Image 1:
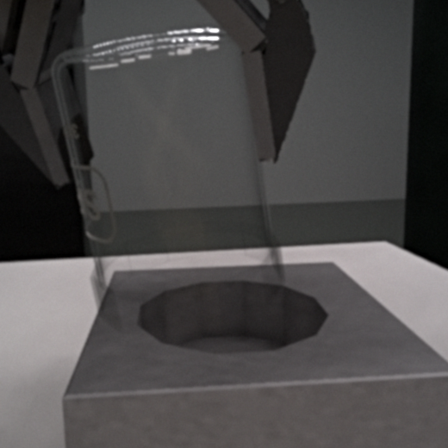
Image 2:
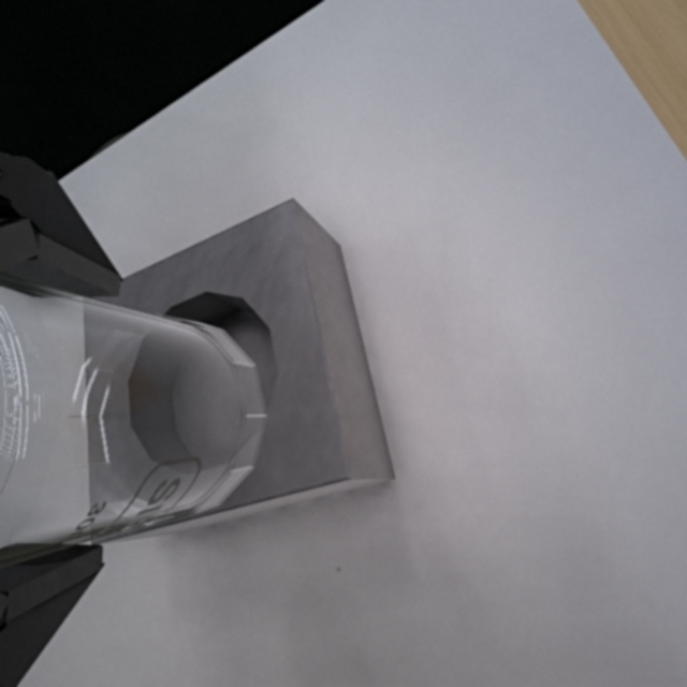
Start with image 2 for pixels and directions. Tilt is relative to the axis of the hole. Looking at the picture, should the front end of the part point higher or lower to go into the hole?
lower
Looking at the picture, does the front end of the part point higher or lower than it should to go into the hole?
higher
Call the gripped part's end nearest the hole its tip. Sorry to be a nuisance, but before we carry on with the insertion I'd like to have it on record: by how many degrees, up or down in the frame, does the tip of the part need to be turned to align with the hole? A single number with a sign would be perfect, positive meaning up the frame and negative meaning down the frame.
-5°
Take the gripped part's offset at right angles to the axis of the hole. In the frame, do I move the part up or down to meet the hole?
up
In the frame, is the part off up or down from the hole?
down
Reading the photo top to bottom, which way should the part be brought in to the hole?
Toward the top
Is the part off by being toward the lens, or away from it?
Toward the lens, 3.0 mm.
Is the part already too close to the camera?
Yes
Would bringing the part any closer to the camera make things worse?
Yes
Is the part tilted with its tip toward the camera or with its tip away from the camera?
It's tilted 8° with its tip away from the camera.
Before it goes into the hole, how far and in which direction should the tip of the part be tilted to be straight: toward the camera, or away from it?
8° toward the camera
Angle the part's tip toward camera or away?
toward
